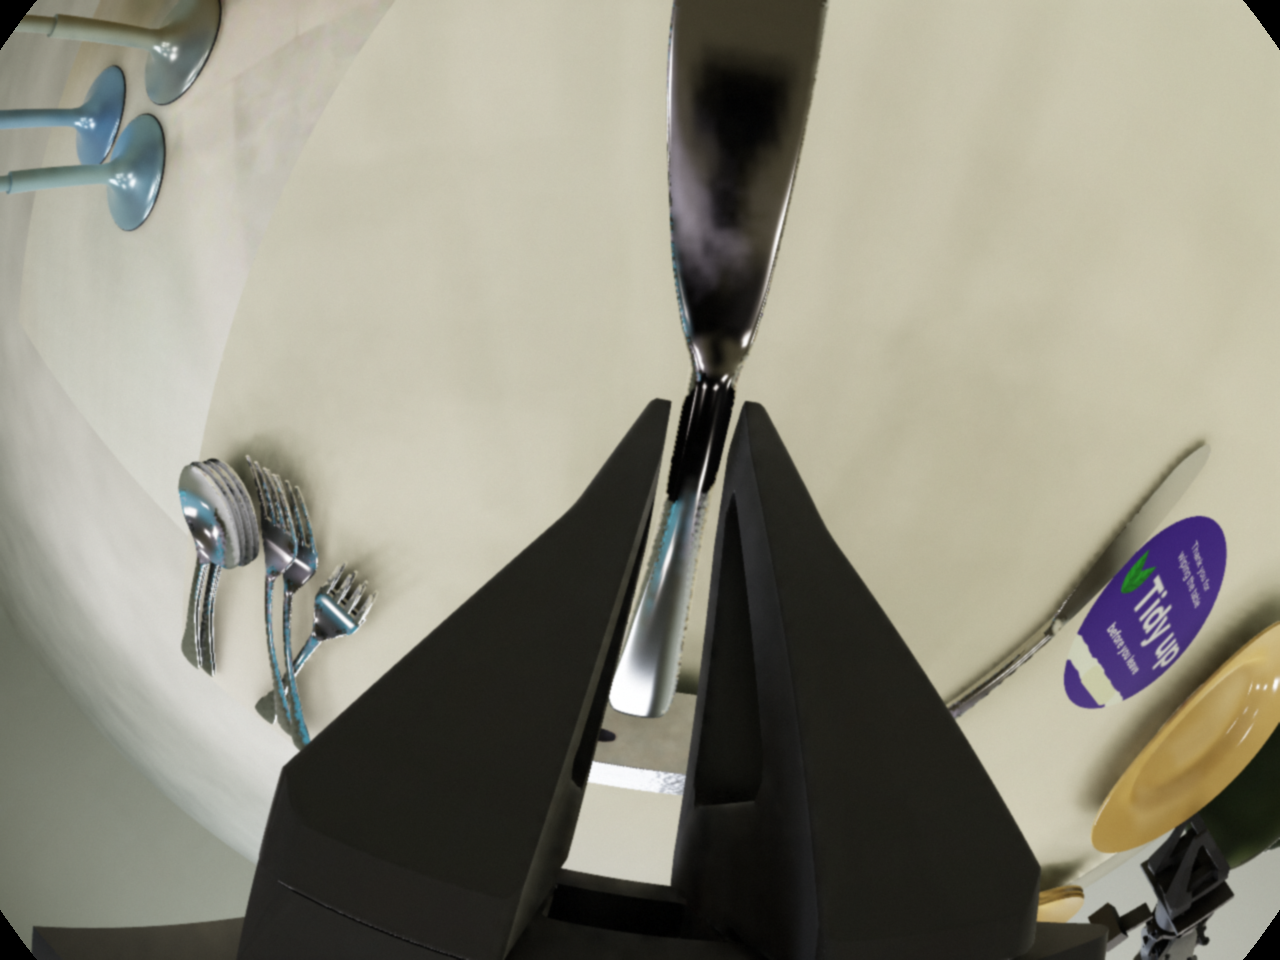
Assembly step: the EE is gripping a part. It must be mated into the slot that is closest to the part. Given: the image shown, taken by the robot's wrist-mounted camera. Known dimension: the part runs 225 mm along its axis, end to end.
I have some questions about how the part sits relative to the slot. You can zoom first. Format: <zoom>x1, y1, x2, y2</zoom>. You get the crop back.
<zoom>470, 590, 720, 840</zoom>
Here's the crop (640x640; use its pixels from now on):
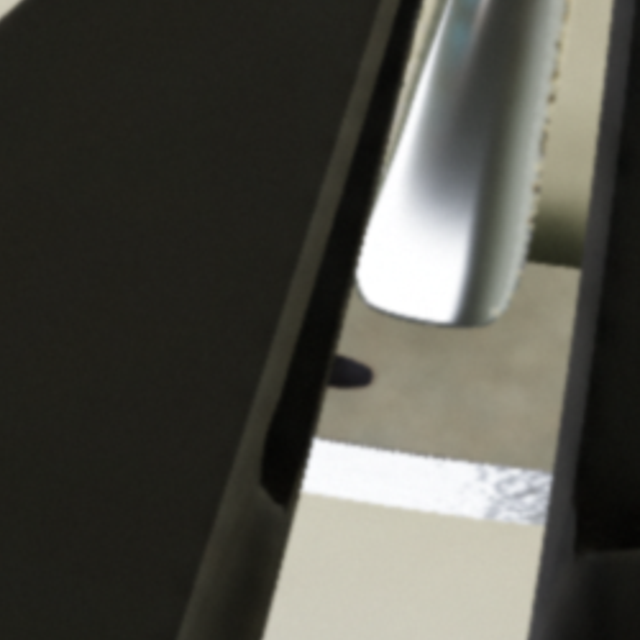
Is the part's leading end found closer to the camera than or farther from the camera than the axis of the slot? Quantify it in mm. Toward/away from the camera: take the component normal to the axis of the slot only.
5.2 mm closer
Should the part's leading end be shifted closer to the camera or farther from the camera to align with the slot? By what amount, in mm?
5.2 mm farther
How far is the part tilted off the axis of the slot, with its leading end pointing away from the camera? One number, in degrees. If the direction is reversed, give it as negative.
-1
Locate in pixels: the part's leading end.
(424, 319)
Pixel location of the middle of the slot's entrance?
(304, 364)
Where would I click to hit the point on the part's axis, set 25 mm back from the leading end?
(450, 216)
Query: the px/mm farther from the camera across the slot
6.3
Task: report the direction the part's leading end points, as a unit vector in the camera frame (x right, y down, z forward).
[-0.11, 0.78, 0.62]
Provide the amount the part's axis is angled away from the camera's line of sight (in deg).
27
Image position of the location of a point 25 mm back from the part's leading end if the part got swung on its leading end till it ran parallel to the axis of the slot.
(449, 218)
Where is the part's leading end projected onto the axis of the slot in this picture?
(312, 262)
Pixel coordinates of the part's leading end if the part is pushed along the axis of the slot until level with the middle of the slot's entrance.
(400, 414)
